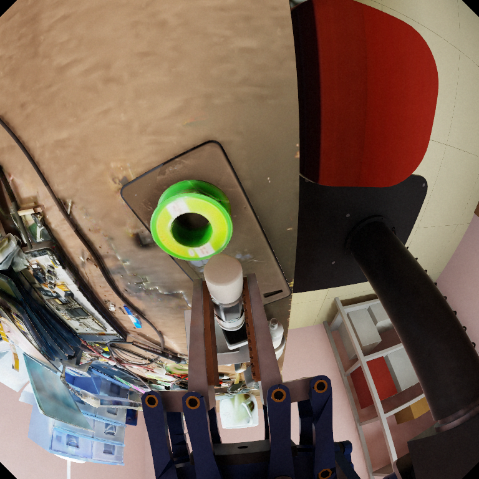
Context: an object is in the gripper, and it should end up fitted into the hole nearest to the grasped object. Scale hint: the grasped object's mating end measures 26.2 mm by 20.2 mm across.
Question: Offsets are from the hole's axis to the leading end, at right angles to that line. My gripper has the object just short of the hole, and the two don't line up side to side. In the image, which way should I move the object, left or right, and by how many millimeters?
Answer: Left, 9.3 mm

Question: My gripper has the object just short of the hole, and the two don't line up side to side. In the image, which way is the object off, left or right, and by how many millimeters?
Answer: Right, 9.3 mm

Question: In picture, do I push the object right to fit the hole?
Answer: No

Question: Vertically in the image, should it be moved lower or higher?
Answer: Lower

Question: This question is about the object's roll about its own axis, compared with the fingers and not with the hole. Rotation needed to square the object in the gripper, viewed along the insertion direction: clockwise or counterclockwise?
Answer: Clockwise

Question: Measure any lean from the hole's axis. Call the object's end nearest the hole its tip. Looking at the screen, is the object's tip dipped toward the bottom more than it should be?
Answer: Yes

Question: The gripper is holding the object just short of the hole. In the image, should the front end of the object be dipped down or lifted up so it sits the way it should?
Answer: up

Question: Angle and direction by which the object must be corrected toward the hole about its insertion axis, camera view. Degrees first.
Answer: 13° clockwise
